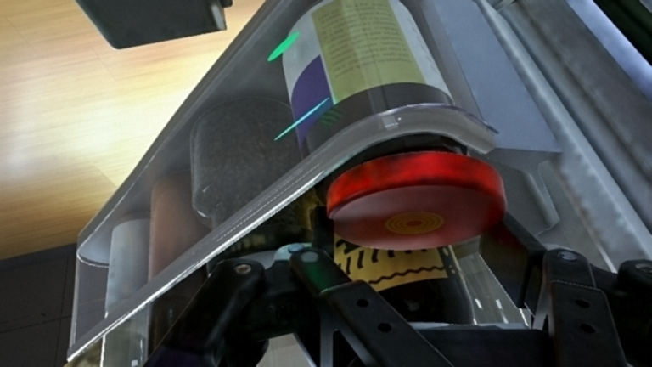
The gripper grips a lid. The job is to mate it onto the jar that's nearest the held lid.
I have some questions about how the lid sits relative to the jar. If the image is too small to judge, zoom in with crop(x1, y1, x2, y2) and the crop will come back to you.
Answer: crop(230, 0, 550, 320)
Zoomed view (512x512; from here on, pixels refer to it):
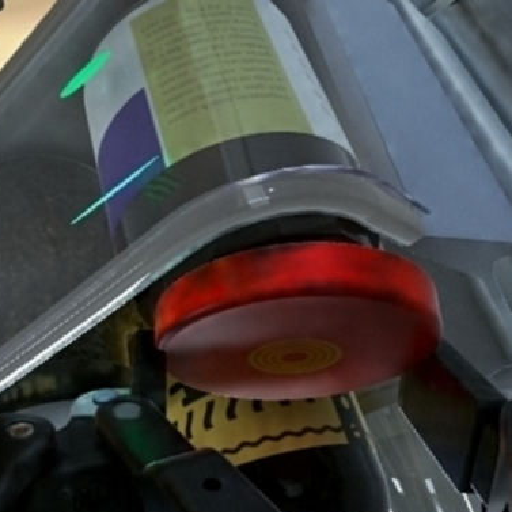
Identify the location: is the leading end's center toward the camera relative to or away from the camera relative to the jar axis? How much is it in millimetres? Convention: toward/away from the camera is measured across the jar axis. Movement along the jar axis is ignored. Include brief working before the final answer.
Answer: Leading end at (289, 313), jar at (265, 303)
Gap along the axis ≈ 7.6 mm
Pushed straight on, it lands at (280, 286)
Its miss has a component of 11.4 px toward the camera
Scale that way ≈ 1.85 px/mm
Offset = 11.4 / 1.85 = 6.2 mm
=> toward, 6.2 mm
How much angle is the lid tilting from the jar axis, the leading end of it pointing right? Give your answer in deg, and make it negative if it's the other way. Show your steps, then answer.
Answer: Leading end at (289, 313)
10 mm back along its center line: (294, 353)
If it were straight, that would be at (303, 351)
The difference has a component of 9.6 px left
At about 4.45 px/mm, that's 9.6 / 4.45 = 2.2 mm
Its rear end leans asin(2.2 / 10) = 13° that way, so its leading end points right
=> +13
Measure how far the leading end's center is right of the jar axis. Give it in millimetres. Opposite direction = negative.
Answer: +4.8
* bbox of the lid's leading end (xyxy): [154, 240, 434, 364]
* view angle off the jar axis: 63°
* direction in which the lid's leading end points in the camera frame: [0.01, -0.88, 0.47]
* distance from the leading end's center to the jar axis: 7.8 mm
